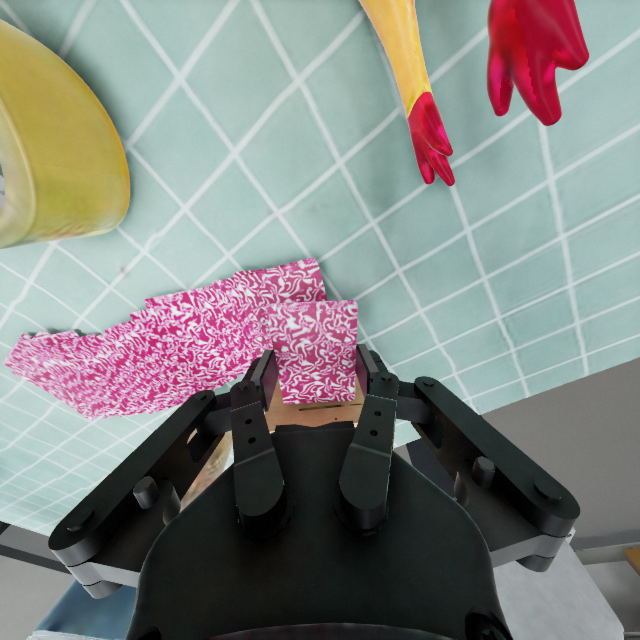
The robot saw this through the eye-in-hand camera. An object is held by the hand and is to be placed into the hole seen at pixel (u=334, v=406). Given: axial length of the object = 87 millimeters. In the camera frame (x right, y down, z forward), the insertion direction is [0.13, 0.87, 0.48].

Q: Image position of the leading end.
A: (319, 402)
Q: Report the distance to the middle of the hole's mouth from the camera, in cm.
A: 18.1 cm
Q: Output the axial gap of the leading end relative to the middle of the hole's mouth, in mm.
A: 3.0
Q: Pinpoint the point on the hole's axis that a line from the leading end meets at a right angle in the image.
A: (334, 403)
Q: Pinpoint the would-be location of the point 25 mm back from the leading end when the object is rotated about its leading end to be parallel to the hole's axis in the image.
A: (314, 379)
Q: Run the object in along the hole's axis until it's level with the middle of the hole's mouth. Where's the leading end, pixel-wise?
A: (319, 404)
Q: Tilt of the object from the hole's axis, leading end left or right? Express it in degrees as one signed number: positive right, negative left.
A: -4
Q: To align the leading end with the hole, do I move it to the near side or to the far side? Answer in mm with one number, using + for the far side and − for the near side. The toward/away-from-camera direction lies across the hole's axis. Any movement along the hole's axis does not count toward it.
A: -3.6
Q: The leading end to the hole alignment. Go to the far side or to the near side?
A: near side
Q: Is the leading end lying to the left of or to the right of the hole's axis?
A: left
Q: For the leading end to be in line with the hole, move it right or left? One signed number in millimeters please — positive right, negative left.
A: 11.5
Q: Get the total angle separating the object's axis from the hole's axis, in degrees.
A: 4
